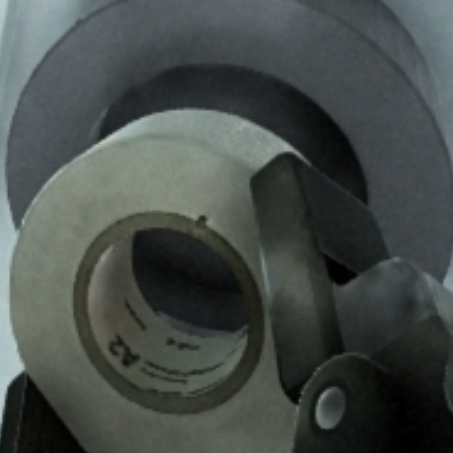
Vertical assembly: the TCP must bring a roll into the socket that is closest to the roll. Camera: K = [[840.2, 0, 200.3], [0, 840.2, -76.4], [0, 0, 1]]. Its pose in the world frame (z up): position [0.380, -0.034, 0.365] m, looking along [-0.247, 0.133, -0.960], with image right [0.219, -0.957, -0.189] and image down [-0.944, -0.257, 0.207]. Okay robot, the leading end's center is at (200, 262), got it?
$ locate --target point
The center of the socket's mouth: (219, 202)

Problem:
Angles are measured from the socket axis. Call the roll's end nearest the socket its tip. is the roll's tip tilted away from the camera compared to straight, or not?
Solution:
yes

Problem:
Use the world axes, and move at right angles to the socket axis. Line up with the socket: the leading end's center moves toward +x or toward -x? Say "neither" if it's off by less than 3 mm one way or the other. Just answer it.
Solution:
neither

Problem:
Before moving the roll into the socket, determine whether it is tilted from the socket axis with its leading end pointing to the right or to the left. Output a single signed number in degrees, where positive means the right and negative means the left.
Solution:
+8

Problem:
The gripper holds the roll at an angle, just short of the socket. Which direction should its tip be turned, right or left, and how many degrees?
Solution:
Left, 8 degrees

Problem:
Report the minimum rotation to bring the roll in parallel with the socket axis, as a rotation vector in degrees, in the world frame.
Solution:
[8, -10, 0]

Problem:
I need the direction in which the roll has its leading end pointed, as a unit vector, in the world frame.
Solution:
[-0.18, -0.13, -0.98]

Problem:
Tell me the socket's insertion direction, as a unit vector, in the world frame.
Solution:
[0.00, 0.00, -1.00]

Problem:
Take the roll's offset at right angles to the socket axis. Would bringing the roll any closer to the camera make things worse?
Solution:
No

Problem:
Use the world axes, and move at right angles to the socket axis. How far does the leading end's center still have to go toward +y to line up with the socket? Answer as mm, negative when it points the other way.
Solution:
0.0
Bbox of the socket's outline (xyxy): [79, 63, 369, 331]
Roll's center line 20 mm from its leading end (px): (165, 313)
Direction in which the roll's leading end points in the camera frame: [0.27, 0.00, 0.96]
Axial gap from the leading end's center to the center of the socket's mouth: 18.9 mm
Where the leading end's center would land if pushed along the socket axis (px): (218, 206)
